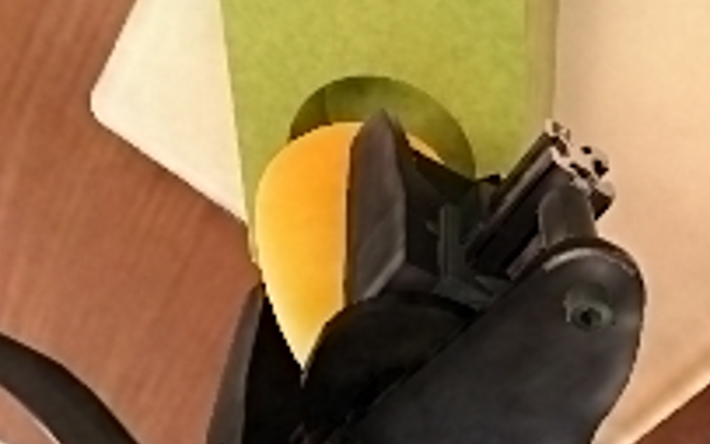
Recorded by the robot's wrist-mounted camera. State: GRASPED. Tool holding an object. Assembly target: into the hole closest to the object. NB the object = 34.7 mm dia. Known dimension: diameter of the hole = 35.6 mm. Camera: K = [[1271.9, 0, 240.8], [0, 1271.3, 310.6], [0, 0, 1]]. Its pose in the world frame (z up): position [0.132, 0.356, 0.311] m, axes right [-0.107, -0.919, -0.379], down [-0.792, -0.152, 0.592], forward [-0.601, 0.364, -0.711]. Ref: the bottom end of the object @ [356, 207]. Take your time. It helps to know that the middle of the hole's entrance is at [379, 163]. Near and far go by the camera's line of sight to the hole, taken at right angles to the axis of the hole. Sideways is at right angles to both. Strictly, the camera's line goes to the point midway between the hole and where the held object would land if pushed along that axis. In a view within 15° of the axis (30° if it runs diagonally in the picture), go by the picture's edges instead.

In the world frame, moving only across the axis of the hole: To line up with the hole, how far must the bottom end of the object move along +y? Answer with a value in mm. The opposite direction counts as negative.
0.6
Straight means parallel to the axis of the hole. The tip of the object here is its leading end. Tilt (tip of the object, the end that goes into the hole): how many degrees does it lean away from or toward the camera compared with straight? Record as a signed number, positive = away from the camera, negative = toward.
8.0°
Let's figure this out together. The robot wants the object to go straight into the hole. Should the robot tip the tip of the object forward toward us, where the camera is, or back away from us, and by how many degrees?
Forward toward us, 8.0 degrees.
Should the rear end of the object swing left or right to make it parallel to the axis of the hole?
left
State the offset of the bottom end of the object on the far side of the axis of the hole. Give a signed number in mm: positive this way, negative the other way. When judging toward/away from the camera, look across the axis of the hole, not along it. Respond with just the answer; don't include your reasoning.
-0.5
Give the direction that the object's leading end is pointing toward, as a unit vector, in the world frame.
[0.01, 0.31, -0.95]
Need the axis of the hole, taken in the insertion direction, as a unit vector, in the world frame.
[0.00, 0.00, -1.00]
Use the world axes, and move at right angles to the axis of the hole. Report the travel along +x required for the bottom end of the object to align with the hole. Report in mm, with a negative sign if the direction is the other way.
-0.3
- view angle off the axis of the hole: 35.8°
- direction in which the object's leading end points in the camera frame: [0.08, -0.62, 0.78]
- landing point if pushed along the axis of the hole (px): [382, 162]
